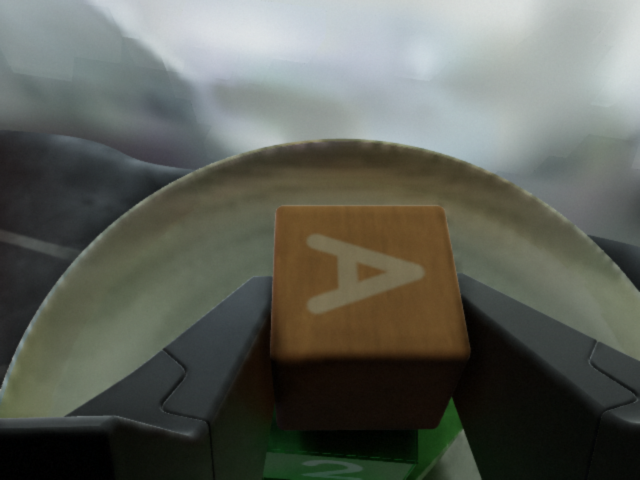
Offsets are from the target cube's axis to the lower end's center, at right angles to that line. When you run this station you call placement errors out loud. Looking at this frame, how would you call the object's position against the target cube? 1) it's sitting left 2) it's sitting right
2
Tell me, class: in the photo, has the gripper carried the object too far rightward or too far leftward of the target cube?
It has carried it too far rightward.
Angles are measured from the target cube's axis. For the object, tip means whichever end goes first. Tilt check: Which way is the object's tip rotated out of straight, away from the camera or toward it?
The tip is rotated 7° toward the camera.
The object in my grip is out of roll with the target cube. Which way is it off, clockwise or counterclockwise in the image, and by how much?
Counterclockwise, by 5°.
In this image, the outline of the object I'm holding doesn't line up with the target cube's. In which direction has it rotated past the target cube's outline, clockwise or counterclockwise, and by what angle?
Counterclockwise, 5°.
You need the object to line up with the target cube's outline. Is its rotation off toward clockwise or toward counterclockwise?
It's off toward counterclockwise.
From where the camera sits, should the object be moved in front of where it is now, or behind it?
in front
